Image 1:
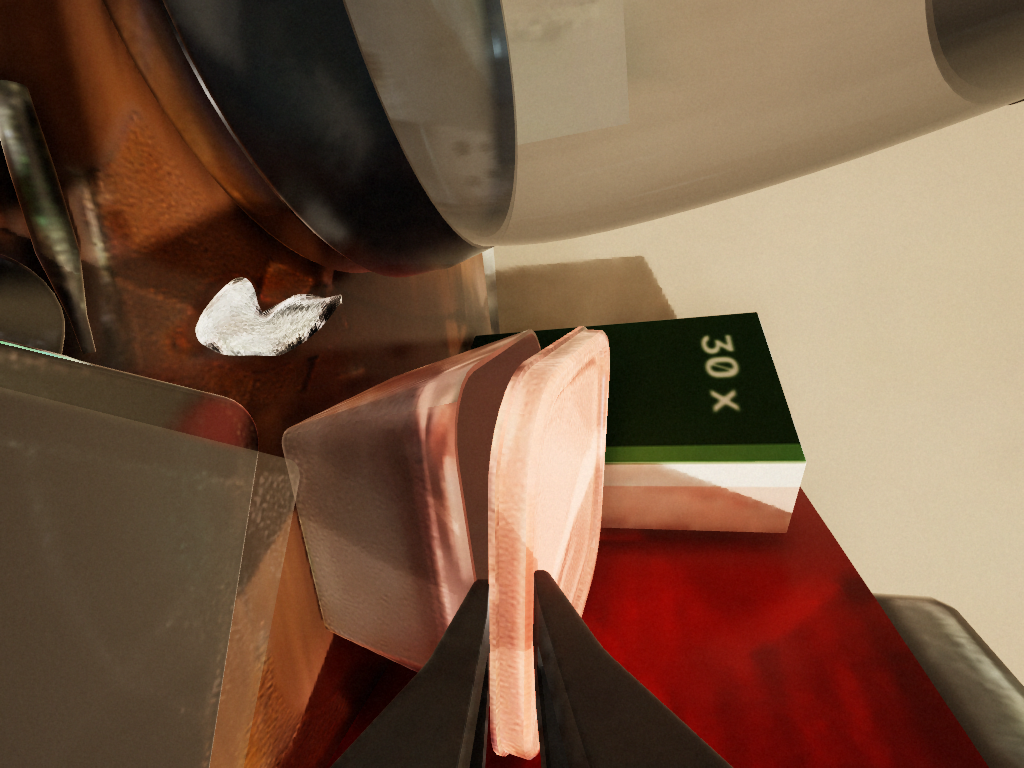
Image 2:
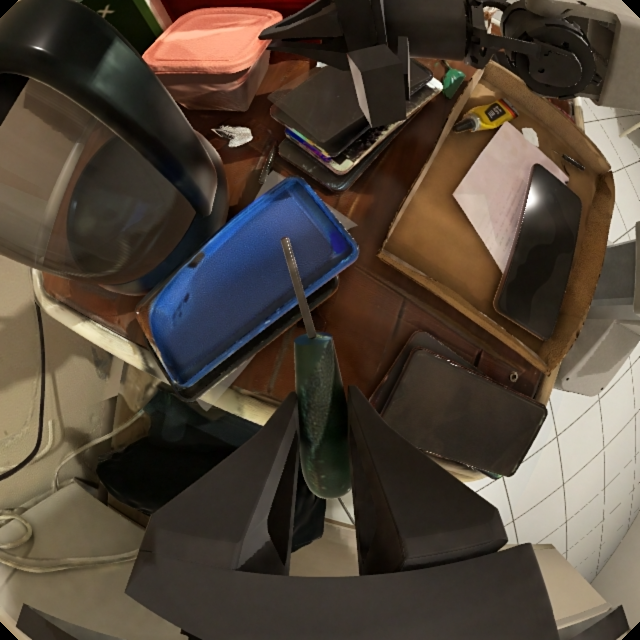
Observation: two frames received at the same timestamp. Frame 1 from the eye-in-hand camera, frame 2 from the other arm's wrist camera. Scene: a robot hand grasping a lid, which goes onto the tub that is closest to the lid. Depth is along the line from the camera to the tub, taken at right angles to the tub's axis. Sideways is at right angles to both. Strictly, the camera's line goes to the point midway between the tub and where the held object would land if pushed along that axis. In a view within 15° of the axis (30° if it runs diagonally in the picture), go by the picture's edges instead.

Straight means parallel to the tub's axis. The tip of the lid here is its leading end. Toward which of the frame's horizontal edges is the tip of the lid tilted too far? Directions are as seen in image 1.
Toward the top edge

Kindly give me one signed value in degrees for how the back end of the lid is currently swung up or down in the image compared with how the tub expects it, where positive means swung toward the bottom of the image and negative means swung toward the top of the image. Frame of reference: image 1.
+8°

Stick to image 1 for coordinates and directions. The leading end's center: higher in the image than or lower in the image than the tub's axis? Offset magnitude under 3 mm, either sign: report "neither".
lower

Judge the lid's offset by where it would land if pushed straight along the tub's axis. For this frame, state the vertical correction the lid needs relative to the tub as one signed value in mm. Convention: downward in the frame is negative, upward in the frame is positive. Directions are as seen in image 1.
+4.8 mm
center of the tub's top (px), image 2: (210, 48)
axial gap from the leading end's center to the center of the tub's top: 10.1 mm
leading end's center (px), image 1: (552, 503)
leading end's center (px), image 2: (212, 38)
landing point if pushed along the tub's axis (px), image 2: (215, 46)

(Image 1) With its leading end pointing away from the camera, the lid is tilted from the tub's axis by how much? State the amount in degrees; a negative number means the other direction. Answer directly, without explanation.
1
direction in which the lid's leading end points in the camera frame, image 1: [-0.94, -0.09, 0.32]
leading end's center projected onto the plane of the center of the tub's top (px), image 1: (521, 503)
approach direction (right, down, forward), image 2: [0.02, -0.01, 1.00]
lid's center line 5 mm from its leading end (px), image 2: (211, 34)

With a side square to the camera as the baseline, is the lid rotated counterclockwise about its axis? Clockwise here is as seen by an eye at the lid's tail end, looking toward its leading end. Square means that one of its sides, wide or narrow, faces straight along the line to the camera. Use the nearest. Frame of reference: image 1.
yes
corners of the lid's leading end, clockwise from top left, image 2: (189, 14), (290, 17), (246, 76), (133, 75)
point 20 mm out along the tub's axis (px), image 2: (203, 33)

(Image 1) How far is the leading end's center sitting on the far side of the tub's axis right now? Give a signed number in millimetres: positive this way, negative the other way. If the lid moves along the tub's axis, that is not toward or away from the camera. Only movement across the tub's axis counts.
-2.6
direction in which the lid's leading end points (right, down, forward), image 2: [-0.08, 0.09, 0.99]
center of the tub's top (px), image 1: (523, 487)
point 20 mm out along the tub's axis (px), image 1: (584, 488)
